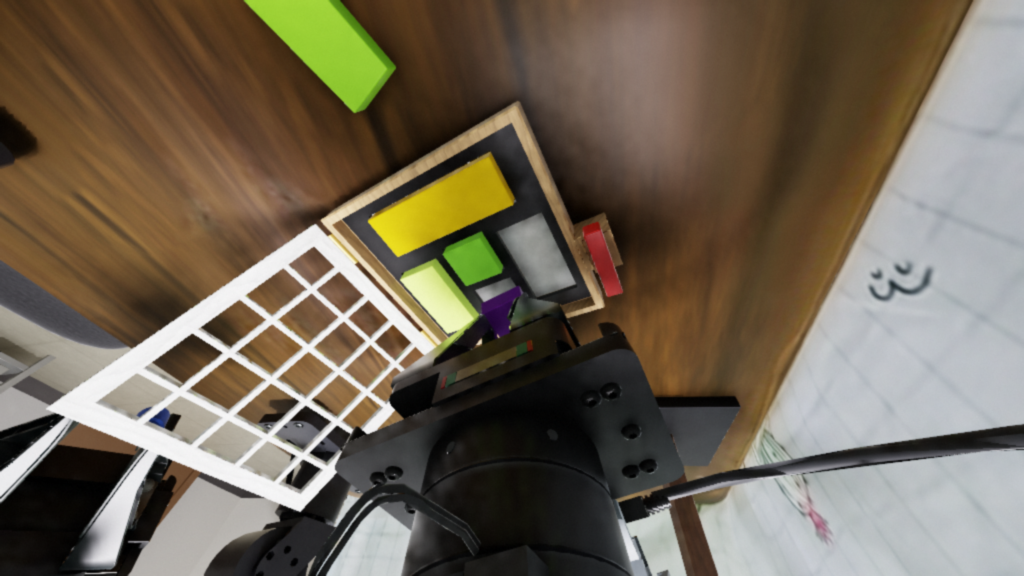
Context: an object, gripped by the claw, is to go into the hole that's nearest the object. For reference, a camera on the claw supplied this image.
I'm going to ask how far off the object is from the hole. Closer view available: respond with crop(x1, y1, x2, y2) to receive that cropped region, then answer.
crop(440, 230, 590, 380)
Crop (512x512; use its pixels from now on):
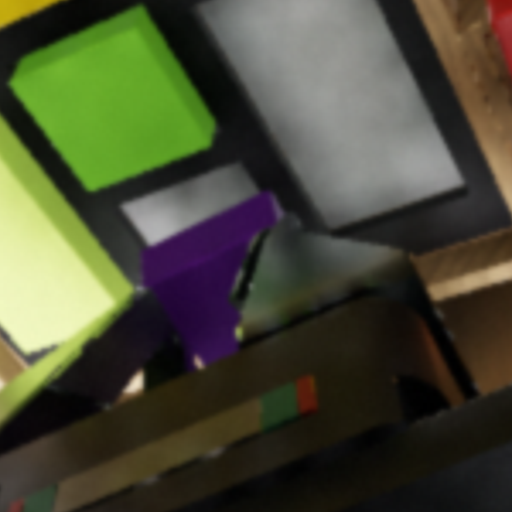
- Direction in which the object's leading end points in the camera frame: [-0.11, -0.59, 0.80]

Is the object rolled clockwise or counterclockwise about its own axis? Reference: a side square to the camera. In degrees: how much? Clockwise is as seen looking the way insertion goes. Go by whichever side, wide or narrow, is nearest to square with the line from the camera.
Counterclockwise, 21°

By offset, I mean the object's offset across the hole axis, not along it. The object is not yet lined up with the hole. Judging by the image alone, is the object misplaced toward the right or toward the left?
Toward the right

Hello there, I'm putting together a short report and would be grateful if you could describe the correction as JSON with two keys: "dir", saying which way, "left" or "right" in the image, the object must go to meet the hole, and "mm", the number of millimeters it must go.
{"dir": "left", "mm": 6.1}
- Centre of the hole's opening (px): x=209, y=237

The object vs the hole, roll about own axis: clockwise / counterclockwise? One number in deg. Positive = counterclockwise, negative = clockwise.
0
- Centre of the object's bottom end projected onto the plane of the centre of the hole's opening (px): x=243, y=217

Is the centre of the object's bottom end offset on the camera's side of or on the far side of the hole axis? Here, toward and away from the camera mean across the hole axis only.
Camera's side

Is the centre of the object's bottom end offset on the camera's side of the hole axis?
Yes
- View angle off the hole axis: 41°
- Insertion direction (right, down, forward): [0.08, -0.62, 0.78]
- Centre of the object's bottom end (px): x=236, y=266

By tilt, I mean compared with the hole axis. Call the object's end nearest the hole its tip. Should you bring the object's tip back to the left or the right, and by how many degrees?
The right, 11°

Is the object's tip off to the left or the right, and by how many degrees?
The left, 11°
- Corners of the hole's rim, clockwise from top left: x=110, y=208, x=240, y=160, x=306, y=266, x=182, y=306
